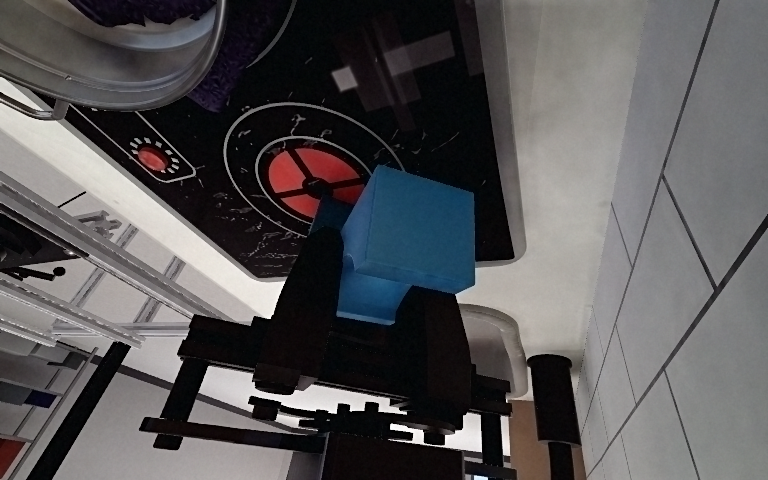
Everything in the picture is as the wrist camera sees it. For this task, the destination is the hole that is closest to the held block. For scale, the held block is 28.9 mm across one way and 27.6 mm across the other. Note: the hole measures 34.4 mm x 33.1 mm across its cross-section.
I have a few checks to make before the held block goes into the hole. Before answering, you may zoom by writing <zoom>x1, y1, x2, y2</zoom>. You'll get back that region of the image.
<zoom>240, 80, 550, 390</zoom>
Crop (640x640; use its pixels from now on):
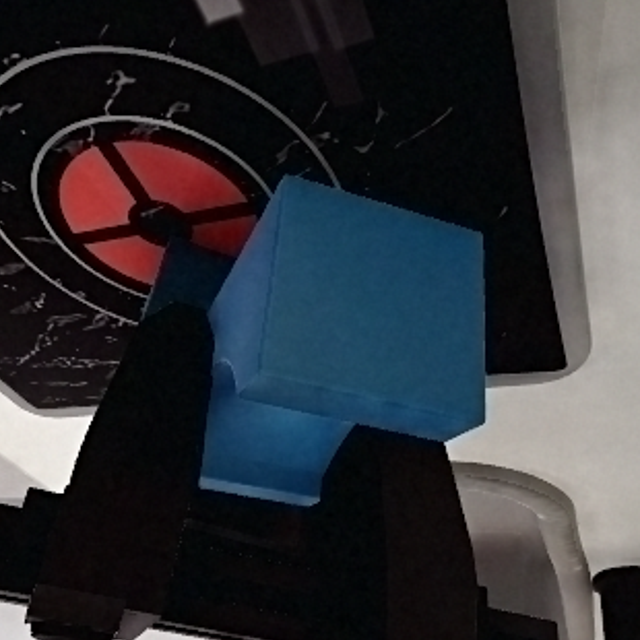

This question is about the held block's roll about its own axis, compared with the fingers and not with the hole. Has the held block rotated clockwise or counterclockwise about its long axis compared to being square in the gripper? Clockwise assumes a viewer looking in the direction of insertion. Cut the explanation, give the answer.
Counterclockwise

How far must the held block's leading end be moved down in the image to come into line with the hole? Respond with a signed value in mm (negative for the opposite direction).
+1.7

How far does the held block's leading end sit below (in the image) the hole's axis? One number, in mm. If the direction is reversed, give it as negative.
-1.7

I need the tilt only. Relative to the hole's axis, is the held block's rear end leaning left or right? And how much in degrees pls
Left, 1 deg

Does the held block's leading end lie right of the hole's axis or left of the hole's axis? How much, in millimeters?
Right, 1.2 mm

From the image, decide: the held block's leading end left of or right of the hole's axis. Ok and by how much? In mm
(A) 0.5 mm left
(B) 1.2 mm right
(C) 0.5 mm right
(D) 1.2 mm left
B

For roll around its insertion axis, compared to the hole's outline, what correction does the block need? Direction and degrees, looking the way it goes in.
Clockwise 5°

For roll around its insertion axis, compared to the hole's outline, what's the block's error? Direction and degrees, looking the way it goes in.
Counterclockwise 5°

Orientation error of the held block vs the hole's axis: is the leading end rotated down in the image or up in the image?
Up
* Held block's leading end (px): (247, 426)
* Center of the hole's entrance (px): (230, 447)
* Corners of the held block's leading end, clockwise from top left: (187, 346), (321, 376), (309, 507), (162, 482)
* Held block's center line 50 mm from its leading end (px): (346, 330)
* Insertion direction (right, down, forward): [-0.36, 0.51, 0.78]
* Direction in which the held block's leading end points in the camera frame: [-0.33, 0.38, 0.86]
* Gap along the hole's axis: 7.4 mm
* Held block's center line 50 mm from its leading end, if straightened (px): (354, 285)
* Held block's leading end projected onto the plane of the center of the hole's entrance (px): (236, 440)
